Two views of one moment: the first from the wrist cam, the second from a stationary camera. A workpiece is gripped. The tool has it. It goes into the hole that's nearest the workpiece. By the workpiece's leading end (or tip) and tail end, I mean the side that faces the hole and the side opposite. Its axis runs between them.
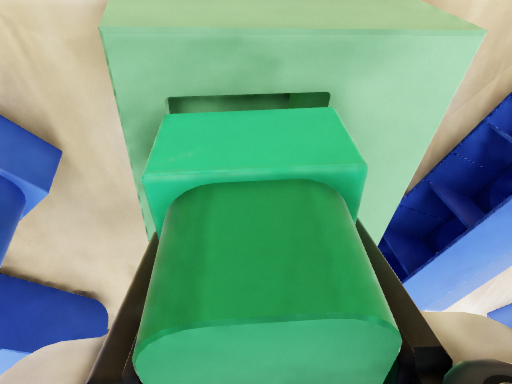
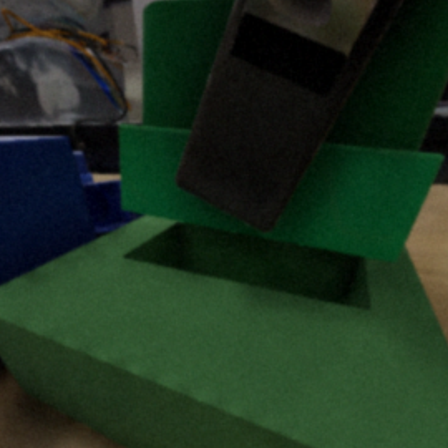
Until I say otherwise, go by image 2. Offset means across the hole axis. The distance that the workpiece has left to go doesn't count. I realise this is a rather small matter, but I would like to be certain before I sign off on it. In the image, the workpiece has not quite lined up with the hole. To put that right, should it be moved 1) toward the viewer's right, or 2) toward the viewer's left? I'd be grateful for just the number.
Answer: 2
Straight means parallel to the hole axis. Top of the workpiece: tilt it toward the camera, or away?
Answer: Toward
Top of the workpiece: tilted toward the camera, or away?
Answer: Away
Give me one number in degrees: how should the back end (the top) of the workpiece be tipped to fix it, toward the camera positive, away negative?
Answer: +8°
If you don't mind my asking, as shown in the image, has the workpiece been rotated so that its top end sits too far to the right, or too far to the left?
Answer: Its top end sits 6° too far to the right.
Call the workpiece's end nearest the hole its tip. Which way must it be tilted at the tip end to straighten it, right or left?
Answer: right
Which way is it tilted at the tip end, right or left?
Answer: left
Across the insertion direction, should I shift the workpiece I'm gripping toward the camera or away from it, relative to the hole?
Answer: I should shift it away from the camera.
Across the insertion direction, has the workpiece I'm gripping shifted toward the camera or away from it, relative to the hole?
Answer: It has shifted toward the camera.
